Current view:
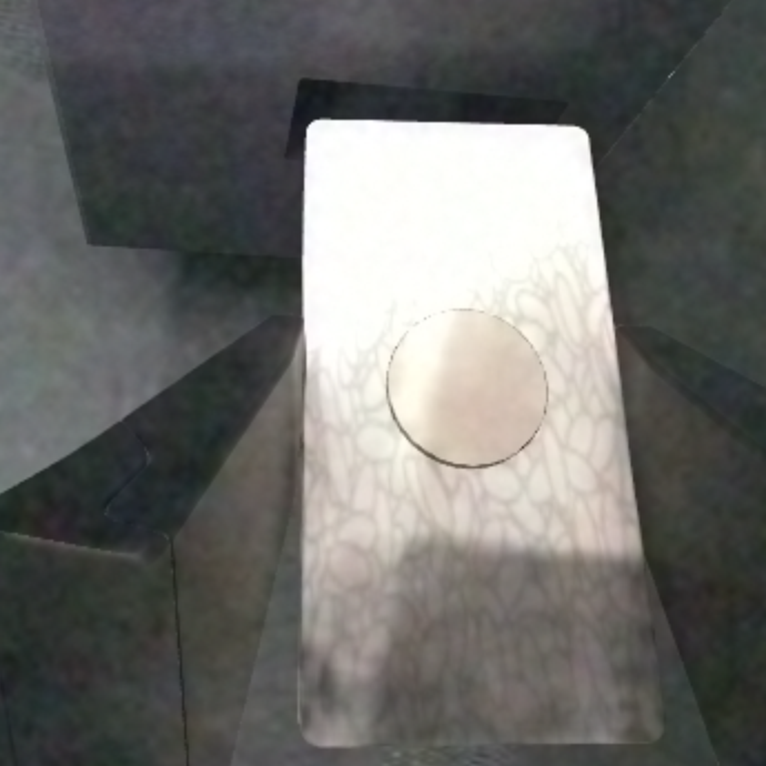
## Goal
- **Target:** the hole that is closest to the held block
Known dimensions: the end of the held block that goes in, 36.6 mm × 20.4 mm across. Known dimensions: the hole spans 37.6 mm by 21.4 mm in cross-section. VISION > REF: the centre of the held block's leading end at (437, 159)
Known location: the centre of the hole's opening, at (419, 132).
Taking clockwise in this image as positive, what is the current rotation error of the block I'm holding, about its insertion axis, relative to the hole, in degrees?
-5°
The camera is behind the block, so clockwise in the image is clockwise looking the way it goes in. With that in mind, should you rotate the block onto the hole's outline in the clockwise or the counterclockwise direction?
Rotate it in the clockwise direction.
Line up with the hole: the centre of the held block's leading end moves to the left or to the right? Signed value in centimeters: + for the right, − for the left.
-0.23
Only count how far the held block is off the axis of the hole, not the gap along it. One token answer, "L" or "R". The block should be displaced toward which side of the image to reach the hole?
L
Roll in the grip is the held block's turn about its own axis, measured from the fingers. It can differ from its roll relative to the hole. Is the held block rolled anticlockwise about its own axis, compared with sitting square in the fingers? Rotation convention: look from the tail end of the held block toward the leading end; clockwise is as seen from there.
no
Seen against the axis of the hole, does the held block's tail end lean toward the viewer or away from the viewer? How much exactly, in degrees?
0°
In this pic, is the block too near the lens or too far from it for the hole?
Too near
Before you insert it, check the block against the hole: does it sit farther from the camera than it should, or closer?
Closer
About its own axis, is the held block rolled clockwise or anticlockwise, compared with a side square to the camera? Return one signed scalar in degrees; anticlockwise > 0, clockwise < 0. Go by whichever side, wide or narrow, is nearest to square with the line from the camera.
-10
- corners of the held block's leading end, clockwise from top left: (307, 115), (588, 124), (547, 197), (304, 190)
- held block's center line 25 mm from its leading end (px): (446, 331)
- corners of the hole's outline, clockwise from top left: (299, 77), (570, 102), (519, 177), (284, 159)
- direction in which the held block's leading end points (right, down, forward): [-0.01, -0.91, 0.42]
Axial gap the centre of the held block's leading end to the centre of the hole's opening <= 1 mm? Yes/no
no
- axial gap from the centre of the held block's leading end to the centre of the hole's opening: 0.69 cm
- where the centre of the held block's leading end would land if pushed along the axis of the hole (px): (434, 117)
